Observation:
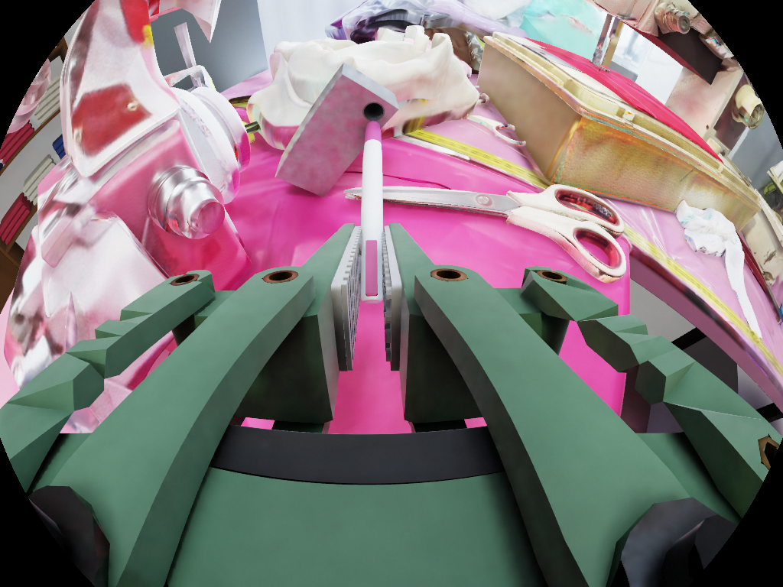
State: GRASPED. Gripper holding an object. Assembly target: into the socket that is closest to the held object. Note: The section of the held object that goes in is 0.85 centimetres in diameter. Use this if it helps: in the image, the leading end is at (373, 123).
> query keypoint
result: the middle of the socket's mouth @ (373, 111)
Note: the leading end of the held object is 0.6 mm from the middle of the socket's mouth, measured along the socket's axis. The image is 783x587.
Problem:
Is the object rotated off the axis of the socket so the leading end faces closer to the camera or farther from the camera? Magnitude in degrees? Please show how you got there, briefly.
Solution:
Leading end at (373, 123)
50 mm back along its center line: (372, 198)
If it were straight, that would be at (379, 179)
The difference has a component of 20.9 px farther from the camera
At about 1.79 px/mm, that's 20.9 / 1.79 = 11.7 mm
Its back end leans asin(11.7 / 50) = 14° that way, so its leading end points closer to the camera
Final answer: closer, 14°
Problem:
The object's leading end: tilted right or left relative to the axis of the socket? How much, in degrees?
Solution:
right, 5°
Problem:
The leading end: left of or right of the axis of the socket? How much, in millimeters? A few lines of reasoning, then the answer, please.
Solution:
Leading end at (373, 123), socket at (373, 111)
Gap along the axis ≈ 0.6 mm
Pushed straight in, it lands at (373, 123)
Its miss has a component of 1.7 px left
Scale that way ≈ 1.92 px/mm
Offset = 1.7 / 1.92 = 0.9 mm
Final answer: left, 0.9 mm
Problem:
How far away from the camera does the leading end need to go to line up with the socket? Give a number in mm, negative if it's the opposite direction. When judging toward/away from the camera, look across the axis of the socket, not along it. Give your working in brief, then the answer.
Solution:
Leading end at (373, 123), socket at (373, 111)
Gap along the axis ≈ 0.6 mm
Pushed straight in, it lands at (373, 123)
Its miss has a component of 11.5 px farther from the camera
Scale that way ≈ 1.62 px/mm
Offset = 11.5 / 1.62 = 7.1 mm
Final answer: -7.1
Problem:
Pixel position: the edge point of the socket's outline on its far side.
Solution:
(374, 119)
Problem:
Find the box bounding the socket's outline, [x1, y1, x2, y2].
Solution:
[363, 103, 383, 119]
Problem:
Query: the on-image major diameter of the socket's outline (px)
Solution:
20 px
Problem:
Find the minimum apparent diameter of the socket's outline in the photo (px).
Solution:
17 px
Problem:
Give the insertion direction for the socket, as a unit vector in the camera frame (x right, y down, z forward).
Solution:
[-0.09, -0.87, 0.48]
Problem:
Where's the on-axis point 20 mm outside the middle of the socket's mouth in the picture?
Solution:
(375, 128)
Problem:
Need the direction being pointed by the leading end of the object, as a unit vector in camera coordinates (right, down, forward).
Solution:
[-0.02, -0.96, 0.26]
